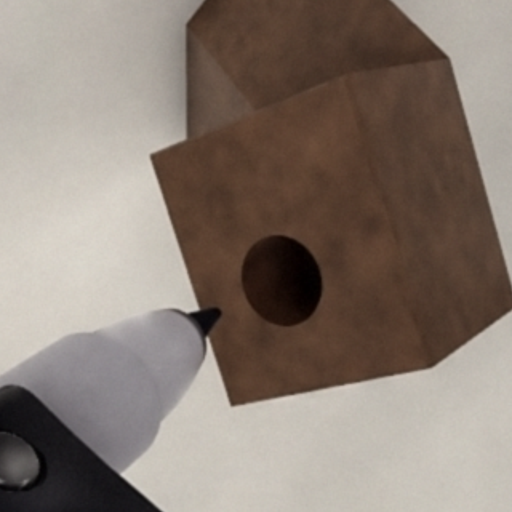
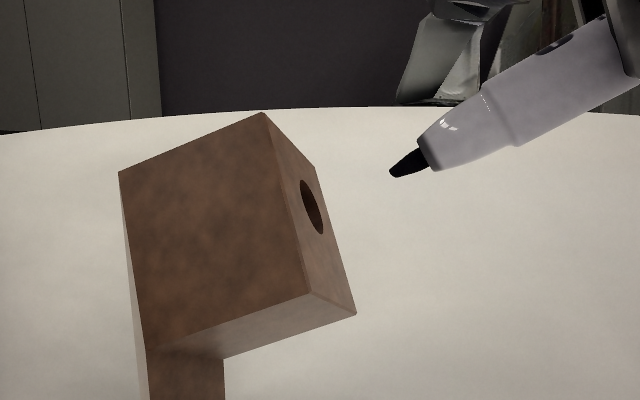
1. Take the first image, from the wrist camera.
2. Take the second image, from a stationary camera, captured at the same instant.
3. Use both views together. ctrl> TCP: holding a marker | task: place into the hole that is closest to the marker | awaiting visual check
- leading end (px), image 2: (391, 174)
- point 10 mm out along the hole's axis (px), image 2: (350, 192)
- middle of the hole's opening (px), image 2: (311, 207)
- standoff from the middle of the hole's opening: 20.3 mm
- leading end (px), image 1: (208, 316)
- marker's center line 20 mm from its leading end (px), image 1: (132, 373)
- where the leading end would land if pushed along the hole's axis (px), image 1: (283, 283)
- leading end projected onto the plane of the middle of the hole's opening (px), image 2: (310, 205)
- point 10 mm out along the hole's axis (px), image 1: (245, 296)
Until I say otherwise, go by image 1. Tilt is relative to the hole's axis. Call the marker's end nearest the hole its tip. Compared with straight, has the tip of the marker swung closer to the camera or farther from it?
farther
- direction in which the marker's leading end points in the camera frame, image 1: [0.46, -0.42, 0.78]
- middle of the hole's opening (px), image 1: (280, 281)
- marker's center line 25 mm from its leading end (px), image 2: (491, 120)
